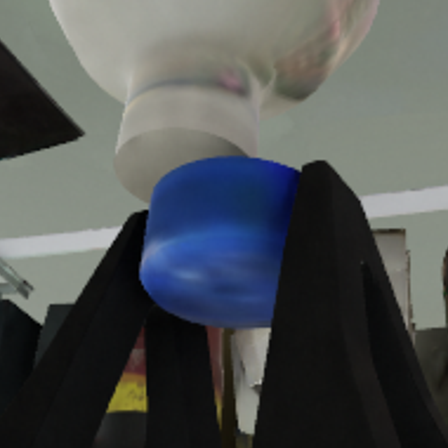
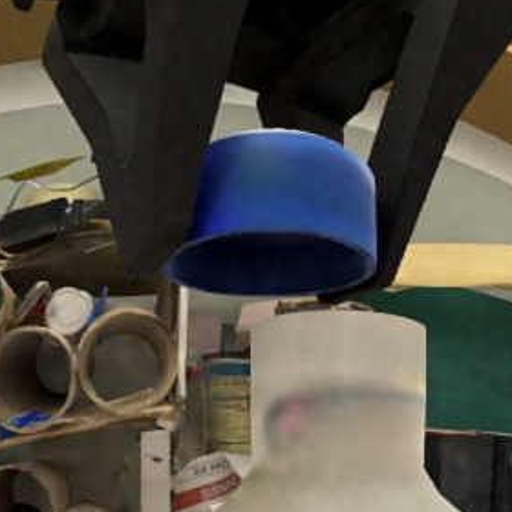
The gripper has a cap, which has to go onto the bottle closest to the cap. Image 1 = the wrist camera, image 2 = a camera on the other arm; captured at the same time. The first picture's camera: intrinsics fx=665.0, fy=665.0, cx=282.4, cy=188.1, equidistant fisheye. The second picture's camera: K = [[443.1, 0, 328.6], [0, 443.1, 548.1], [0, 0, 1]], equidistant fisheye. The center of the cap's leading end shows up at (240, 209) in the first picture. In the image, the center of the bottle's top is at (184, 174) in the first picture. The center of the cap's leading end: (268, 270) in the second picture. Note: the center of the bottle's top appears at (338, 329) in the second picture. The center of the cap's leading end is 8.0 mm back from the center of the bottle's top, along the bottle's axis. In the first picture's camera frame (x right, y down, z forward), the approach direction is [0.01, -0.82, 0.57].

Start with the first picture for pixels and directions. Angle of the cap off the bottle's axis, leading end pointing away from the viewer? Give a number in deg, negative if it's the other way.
-1.0
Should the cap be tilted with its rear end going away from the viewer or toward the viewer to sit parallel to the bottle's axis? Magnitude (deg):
1.0 degrees toward
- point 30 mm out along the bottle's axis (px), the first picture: (166, 342)
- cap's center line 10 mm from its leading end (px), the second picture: (270, 207)
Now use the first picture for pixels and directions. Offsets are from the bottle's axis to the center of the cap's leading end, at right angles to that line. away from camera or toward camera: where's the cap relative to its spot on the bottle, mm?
toward camera, 3 mm
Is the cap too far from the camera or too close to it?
Too close to the camera, by 3 mm.
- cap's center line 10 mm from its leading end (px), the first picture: (236, 266)
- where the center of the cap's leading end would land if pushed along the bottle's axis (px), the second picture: (268, 325)
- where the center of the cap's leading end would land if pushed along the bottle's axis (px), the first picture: (242, 168)
